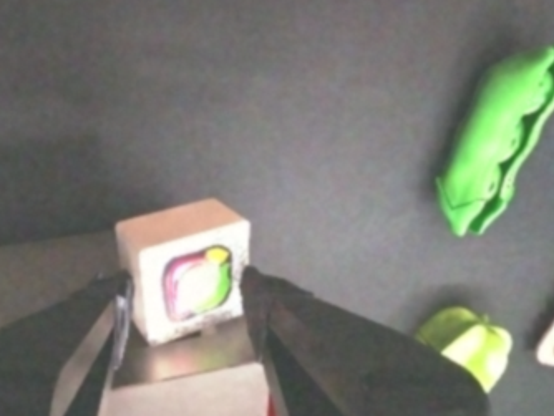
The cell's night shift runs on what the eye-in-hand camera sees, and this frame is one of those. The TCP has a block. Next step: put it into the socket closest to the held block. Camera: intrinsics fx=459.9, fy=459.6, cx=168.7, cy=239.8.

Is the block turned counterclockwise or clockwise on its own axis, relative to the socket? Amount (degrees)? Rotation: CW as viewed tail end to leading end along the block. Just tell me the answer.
14° counterclockwise
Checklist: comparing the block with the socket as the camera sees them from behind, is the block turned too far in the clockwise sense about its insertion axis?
No
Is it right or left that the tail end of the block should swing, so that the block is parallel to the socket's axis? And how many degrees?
1° left
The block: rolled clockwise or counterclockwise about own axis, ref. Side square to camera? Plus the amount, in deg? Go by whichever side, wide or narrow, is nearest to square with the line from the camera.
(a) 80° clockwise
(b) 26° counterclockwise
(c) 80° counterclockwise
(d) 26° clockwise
b
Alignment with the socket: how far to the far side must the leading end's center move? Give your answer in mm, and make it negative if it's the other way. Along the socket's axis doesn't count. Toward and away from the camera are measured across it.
-1.3
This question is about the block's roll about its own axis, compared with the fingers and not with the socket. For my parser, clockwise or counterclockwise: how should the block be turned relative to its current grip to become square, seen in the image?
clockwise
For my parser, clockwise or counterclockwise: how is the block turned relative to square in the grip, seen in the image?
counterclockwise
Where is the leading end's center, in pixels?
(185, 313)
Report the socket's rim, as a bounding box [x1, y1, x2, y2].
[96, 293, 218, 355]
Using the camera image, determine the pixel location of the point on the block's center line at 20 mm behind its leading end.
(184, 265)
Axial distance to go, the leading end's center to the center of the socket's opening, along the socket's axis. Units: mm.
1.8 mm
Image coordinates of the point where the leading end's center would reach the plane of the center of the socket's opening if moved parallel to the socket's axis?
(186, 317)
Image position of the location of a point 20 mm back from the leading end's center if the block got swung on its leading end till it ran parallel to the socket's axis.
(183, 265)
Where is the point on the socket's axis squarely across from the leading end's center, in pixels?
(154, 318)
